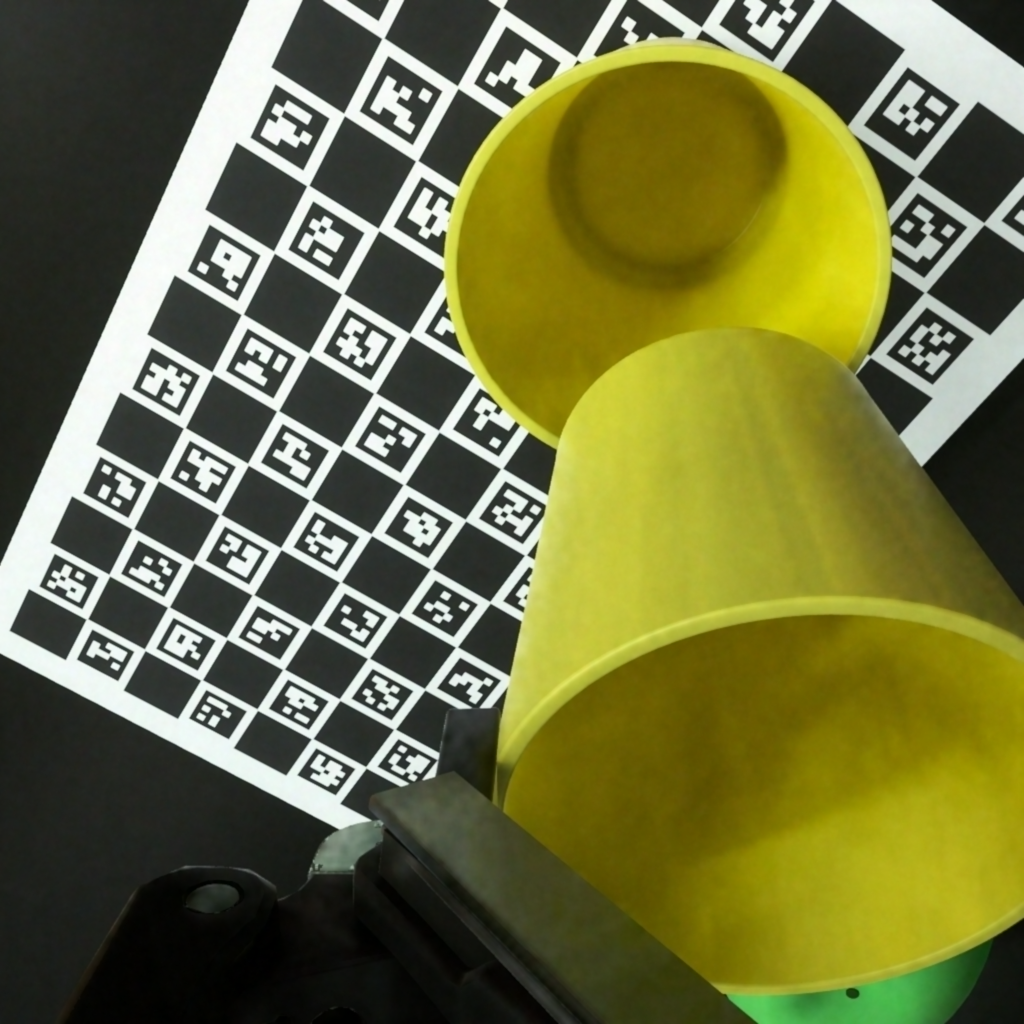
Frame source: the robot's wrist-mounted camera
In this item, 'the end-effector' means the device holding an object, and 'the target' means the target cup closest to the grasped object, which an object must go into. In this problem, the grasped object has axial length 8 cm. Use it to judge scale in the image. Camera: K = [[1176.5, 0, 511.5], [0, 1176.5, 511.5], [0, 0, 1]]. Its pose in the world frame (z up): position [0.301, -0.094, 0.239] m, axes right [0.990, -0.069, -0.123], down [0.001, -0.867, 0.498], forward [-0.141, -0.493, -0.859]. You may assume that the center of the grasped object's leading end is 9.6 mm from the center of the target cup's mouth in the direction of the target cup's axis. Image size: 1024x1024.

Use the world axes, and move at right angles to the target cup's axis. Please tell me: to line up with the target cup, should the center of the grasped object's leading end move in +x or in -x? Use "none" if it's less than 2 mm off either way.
-x

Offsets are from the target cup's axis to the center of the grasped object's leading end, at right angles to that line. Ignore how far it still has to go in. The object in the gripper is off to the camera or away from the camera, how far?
Away from the camera, 31.4 mm.

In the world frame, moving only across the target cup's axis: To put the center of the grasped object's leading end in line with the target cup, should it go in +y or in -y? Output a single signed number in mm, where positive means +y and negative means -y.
31.2

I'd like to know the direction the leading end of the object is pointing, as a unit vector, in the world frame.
[-0.09, 0.14, -0.99]

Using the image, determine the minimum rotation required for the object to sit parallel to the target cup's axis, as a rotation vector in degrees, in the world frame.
[-8, -5, 0]

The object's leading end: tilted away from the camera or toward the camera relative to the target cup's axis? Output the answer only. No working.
Toward

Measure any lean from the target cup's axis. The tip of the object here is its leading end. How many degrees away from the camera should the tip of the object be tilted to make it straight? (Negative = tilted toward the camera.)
8°

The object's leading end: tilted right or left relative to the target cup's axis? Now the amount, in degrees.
5 degrees left

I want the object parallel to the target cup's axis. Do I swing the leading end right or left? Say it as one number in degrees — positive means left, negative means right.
-5

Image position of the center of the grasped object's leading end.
(715, 463)

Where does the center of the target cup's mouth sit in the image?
(662, 280)

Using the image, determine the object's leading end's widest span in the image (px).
323

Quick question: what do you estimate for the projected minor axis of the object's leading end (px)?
257

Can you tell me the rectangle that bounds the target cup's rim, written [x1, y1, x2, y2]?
[457, 62, 877, 463]

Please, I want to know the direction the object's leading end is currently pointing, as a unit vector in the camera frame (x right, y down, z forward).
[0.02, -0.61, 0.79]

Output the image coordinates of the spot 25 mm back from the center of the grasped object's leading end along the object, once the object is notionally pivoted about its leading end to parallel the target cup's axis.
(719, 534)

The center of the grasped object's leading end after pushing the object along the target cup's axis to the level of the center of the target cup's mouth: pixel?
(714, 440)
